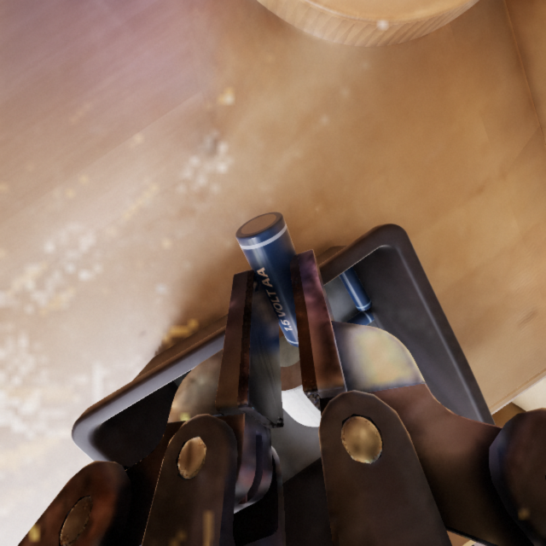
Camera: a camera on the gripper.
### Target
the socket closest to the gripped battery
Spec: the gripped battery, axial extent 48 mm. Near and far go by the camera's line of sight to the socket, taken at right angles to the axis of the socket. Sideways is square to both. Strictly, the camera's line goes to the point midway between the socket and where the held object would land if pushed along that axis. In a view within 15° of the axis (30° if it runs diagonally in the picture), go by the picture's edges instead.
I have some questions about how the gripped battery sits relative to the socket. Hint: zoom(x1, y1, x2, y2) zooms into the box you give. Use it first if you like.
zoom(150, 180, 380, 410)
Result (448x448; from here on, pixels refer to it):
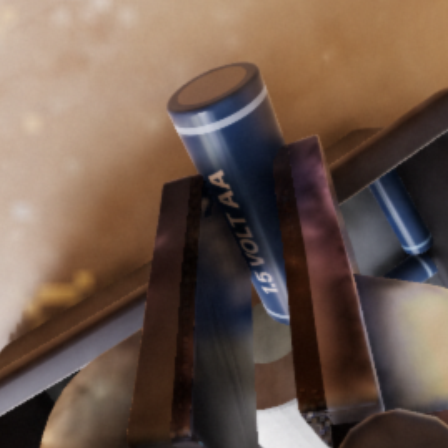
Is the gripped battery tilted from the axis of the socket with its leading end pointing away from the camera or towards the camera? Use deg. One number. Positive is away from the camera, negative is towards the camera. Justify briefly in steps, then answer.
If it were straight, the gripped battery would be seen about 46° from end-on
It's seen about 41° from end-on
Its tail end leans 46 - 41 = 5° towards the camera, so its leading end points away from the camera
Answer: 5
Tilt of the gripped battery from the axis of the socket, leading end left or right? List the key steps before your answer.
Leading end at (300, 297)
30 mm back along its center line: (250, 182)
If it were straight, that would be at (225, 187)
The difference has a component of 22.0 px right
At about 6.04 px/mm, that's 22.0 / 6.04 = 3.6 mm
Its tail end leans asin(3.6 / 30) = 7° that way, so its leading end points left
Answer: Left
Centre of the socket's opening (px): (270, 327)
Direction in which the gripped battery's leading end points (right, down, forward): [0.34, 0.77, 0.53]
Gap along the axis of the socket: 3.4 mm
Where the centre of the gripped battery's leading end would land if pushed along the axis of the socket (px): (307, 308)
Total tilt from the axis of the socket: 9 degrees
